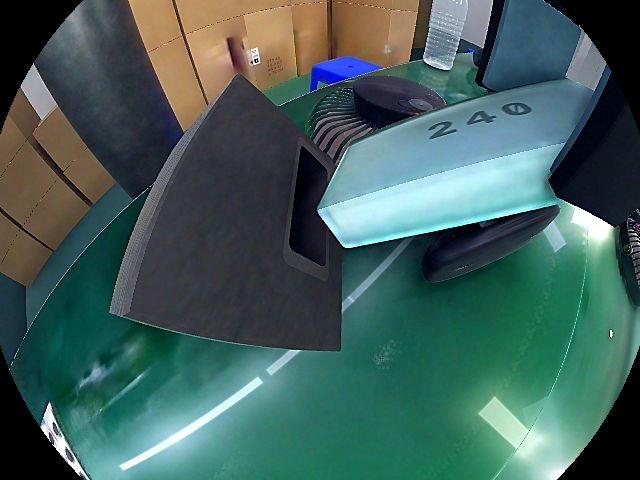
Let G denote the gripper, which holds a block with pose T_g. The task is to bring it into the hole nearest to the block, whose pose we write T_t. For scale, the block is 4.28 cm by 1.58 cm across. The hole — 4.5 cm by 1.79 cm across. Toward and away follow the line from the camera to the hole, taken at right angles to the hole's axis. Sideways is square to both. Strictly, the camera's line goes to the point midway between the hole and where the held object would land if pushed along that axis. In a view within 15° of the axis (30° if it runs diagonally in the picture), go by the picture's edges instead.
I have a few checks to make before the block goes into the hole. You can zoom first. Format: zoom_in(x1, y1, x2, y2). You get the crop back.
zoom_in(190, 20, 560, 390)
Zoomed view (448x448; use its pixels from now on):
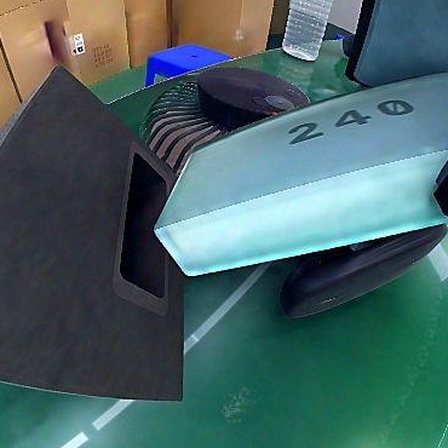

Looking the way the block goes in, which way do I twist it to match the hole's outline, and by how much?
Counterclockwise, 19°

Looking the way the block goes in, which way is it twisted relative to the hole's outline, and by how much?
Clockwise, 19°

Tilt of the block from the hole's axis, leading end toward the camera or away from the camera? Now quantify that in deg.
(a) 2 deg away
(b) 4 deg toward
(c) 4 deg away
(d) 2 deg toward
c

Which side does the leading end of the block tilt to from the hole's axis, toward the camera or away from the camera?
Away

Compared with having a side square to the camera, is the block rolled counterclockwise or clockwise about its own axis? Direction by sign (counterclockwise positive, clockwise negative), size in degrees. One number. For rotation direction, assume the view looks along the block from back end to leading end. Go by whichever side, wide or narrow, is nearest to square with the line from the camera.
27

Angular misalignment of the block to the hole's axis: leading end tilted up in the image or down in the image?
Up

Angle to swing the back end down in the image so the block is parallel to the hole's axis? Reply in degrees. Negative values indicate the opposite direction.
-3

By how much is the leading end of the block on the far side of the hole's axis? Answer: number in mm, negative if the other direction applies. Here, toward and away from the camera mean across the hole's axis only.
0

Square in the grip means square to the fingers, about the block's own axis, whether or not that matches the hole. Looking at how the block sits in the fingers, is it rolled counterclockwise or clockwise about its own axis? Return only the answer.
Clockwise

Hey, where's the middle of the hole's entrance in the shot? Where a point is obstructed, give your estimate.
[147, 218]

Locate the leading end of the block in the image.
[190, 201]

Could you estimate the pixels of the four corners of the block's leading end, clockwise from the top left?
[192, 146], [214, 184], [185, 280], [148, 231]

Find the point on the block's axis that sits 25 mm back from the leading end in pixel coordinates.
[279, 172]

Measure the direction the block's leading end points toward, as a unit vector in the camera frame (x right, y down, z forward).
[-0.79, 0.18, 0.59]

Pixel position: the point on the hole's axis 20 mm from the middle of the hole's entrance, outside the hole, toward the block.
[208, 192]

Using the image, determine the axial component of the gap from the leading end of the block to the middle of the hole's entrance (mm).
14

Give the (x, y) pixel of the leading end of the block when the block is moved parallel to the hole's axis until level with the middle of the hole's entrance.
[148, 219]

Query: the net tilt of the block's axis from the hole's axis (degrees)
5
